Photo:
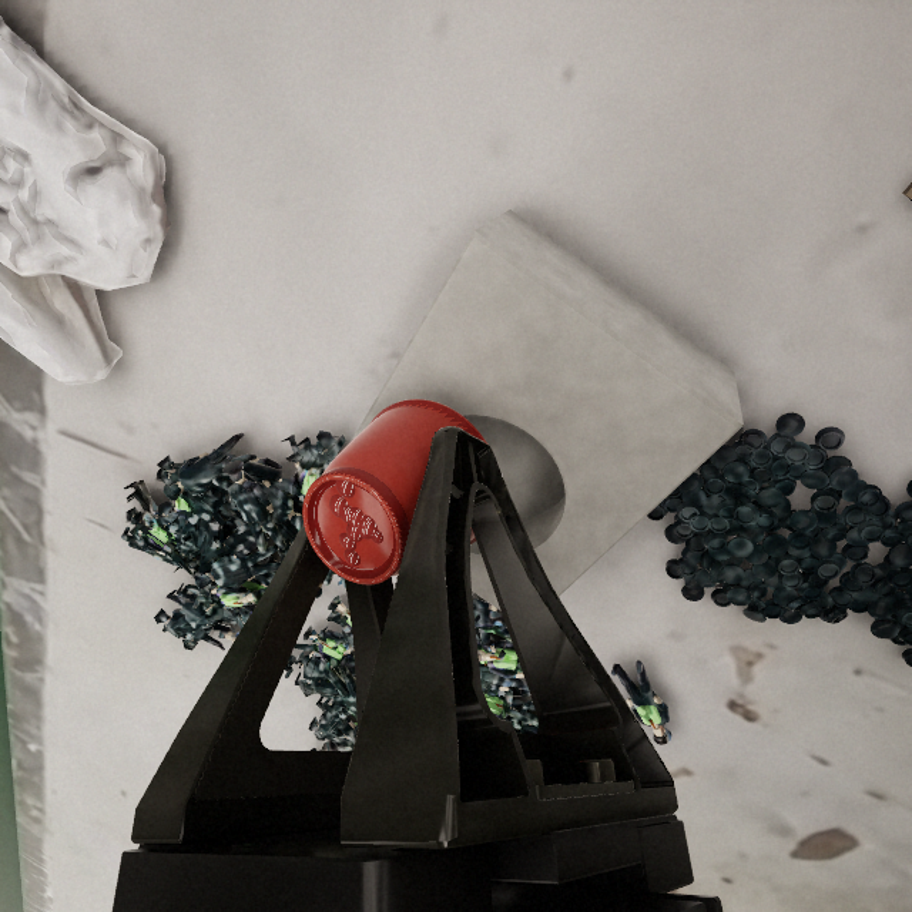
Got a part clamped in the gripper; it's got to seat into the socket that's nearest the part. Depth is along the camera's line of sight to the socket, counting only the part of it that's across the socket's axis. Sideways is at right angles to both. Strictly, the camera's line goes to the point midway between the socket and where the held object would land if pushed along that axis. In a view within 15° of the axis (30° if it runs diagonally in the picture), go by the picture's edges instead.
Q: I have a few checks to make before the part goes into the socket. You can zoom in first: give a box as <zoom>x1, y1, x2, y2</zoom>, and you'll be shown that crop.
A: <zoom>280, 280, 640, 640</zoom>
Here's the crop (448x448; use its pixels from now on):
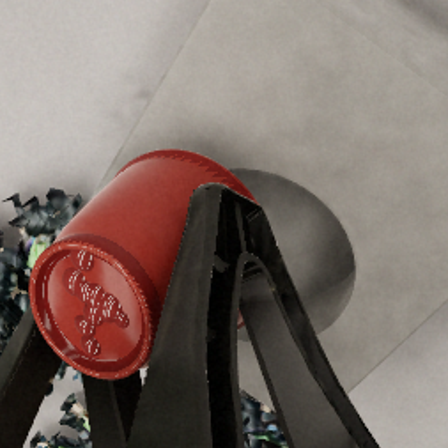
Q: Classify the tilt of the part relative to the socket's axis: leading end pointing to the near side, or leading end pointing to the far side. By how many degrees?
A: 2 degrees to the far side
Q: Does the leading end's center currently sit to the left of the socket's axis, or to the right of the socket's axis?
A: left
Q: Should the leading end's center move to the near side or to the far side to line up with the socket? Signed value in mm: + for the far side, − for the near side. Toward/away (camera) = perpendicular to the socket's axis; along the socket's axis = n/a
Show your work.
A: Leading end at (185, 244), socket at (253, 261)
Gap along the axis ≈ 11.0 mm
Pushed straight in, it lands at (203, 218)
Its miss has a component of 11.6 px to the near side
Scale that way ≈ 3.94 px/mm
Offset = 11.6 / 3.94 = 2.9 mm
So: 2.9
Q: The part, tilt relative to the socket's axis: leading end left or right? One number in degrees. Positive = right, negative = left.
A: 12
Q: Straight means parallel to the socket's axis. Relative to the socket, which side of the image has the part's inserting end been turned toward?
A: Right
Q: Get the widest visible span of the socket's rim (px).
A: 205
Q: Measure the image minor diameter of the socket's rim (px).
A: 166
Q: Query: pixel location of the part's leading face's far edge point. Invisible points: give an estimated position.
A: (147, 310)
